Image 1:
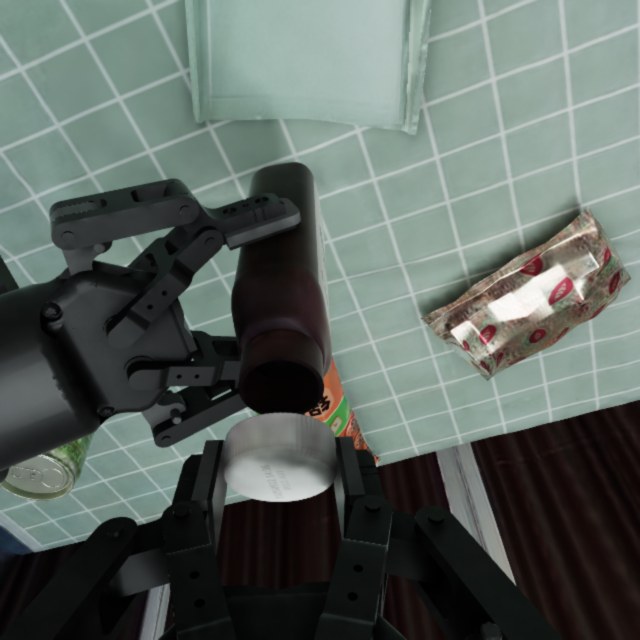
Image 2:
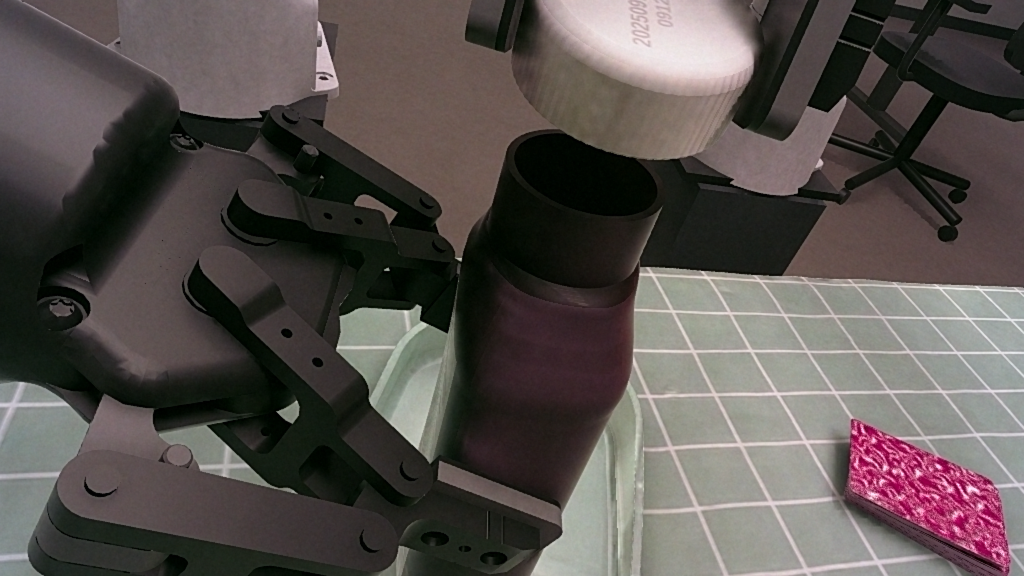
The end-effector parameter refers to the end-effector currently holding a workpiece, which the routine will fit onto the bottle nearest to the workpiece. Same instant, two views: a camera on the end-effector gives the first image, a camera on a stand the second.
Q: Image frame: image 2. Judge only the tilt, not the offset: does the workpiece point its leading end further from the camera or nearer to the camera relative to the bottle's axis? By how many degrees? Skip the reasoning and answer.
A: 12° further
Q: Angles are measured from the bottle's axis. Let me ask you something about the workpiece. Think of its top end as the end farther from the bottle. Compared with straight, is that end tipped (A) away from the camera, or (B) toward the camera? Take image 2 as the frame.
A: B
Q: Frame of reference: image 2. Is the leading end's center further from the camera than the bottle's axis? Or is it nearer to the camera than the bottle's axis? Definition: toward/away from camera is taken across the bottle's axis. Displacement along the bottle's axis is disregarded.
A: Nearer
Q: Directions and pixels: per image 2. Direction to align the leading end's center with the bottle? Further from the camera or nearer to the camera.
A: Further
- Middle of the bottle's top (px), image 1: [281, 389]
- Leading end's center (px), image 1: [280, 440]
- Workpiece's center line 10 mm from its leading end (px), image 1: [280, 464]
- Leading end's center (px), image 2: [621, 82]
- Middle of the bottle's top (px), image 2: [586, 171]
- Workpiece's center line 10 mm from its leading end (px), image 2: [640, 33]
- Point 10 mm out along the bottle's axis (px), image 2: [601, 128]
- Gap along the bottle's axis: 22.3 mm
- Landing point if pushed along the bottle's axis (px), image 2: [585, 183]
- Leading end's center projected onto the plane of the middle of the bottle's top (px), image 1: [281, 398]
